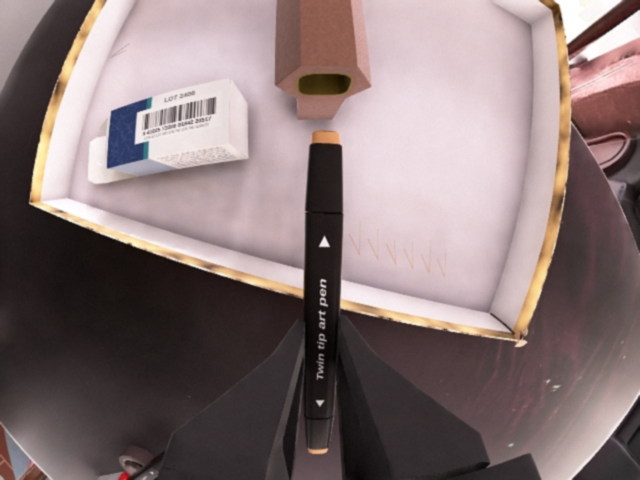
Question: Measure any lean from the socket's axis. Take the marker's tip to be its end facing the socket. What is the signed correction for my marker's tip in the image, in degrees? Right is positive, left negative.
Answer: -3°
